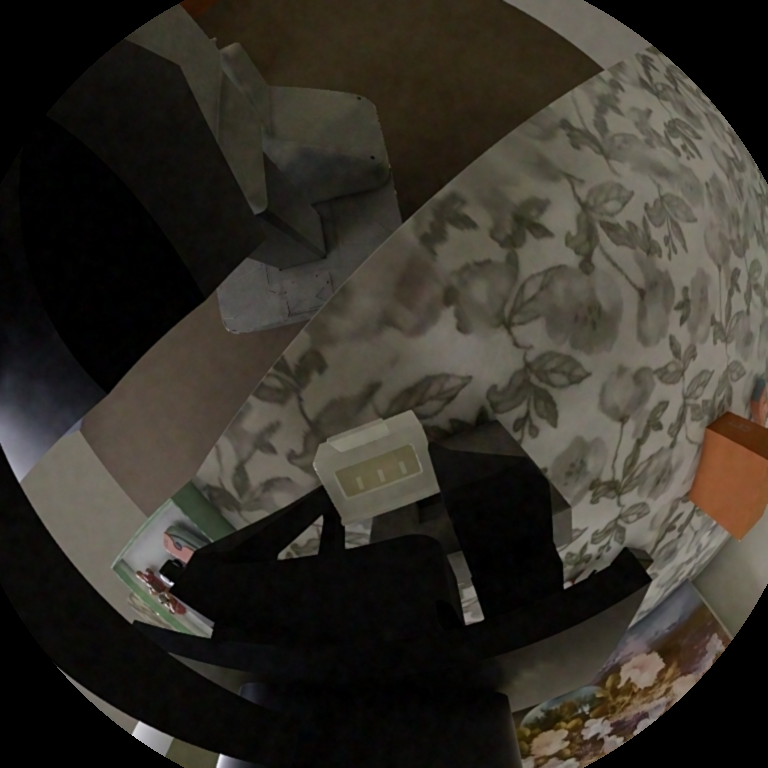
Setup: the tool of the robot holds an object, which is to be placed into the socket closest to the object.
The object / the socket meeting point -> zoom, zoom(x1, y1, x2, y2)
zoom(240, 280, 580, 620)
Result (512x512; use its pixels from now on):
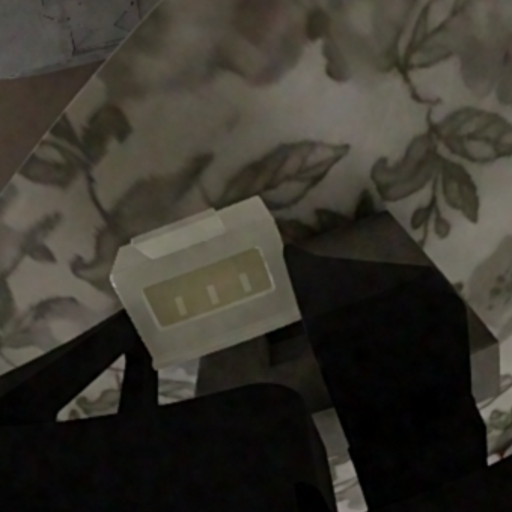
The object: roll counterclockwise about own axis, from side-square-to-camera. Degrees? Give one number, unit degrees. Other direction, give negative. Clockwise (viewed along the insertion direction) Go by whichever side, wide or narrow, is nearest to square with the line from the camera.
-7
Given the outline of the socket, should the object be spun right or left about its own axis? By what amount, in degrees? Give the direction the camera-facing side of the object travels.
8° left
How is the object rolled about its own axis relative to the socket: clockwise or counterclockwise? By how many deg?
8° counterclockwise
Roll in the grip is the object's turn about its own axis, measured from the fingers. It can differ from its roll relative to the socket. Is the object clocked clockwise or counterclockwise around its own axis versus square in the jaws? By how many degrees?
8° counterclockwise
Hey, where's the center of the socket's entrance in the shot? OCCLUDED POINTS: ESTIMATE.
(333, 318)
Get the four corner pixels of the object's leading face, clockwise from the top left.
(157, 330), (290, 282), (309, 316), (154, 371)
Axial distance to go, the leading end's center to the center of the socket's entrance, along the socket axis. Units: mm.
12.6 mm
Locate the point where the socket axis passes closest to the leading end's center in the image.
(323, 288)
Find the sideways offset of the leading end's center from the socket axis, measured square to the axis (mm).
32.5
